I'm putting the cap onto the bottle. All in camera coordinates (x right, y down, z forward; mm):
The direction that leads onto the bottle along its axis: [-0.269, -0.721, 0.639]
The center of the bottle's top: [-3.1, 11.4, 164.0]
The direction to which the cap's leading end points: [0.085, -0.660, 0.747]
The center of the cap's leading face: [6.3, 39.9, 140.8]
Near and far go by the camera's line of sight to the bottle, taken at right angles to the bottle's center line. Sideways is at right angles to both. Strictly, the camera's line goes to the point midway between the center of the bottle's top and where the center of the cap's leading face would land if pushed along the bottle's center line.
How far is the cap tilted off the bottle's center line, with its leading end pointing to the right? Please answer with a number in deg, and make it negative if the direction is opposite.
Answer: 19
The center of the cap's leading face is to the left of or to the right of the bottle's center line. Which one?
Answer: Left
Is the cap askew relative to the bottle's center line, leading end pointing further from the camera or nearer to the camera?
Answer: Further
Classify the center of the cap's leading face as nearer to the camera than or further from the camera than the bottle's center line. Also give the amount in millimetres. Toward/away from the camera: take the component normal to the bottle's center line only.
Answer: 1 mm further
